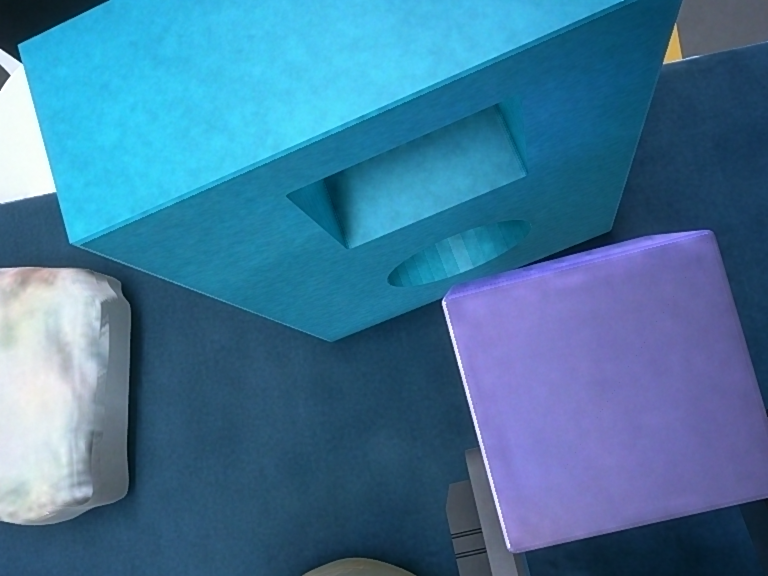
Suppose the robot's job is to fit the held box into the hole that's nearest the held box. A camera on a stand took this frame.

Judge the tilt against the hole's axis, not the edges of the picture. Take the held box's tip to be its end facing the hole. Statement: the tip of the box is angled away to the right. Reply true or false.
true
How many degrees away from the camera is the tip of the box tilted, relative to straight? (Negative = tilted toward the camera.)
-14°
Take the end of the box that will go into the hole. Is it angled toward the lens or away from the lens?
Toward the lens
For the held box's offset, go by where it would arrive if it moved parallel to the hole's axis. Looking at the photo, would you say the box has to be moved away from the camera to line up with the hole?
Yes
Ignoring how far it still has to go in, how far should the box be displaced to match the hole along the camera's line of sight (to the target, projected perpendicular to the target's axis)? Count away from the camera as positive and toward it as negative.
+4.0 mm
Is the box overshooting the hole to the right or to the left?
right
